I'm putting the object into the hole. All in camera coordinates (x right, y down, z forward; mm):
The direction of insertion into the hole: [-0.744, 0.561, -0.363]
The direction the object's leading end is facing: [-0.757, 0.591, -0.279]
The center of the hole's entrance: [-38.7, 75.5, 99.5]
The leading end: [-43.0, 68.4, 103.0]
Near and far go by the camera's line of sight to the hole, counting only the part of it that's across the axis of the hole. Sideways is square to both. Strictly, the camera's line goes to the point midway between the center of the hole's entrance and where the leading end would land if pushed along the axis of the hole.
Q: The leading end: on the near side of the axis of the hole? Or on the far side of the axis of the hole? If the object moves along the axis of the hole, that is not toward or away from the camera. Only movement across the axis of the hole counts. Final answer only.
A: far side
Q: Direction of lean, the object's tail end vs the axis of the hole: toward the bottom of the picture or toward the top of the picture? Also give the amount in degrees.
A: down, 0.4 degrees
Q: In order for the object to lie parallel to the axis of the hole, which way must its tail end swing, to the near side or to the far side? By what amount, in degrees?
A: far side, 5.1 degrees
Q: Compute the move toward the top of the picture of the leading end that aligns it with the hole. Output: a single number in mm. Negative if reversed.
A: -8.8
